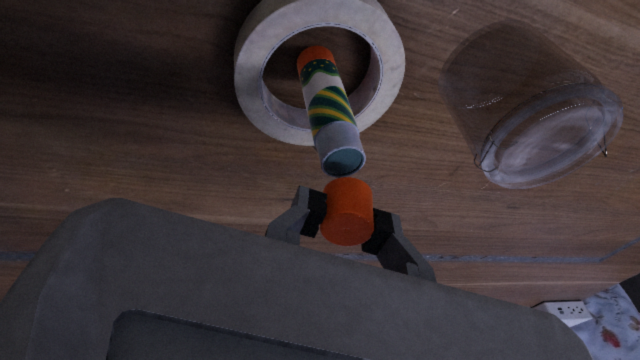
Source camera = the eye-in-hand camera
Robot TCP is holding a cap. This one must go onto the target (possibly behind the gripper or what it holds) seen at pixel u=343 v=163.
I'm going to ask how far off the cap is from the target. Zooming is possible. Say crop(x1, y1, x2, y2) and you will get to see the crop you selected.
crop(280, 100, 430, 250)
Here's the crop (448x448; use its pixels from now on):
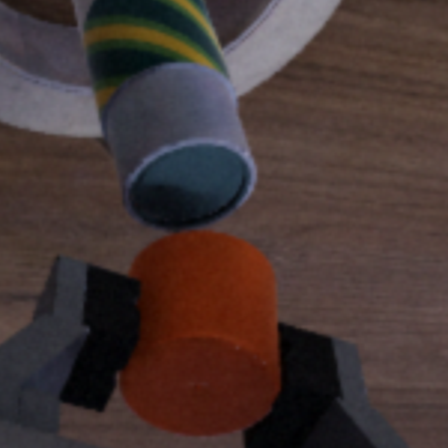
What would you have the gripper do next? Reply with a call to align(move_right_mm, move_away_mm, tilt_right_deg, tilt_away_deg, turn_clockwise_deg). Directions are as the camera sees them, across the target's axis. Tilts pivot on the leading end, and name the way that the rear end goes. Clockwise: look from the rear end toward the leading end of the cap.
align(2.7, -11.2, 12, 10, 0)
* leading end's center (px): [201, 284]
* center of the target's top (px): [189, 188]
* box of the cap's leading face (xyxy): [127, 230, 275, 334]
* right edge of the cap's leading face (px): [275, 275]
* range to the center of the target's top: 18.8 cm
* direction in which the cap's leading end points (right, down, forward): [0.07, -0.68, 0.73]
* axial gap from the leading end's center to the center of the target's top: 1.28 cm
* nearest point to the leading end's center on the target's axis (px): [205, 243]
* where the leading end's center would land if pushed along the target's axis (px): [186, 230]
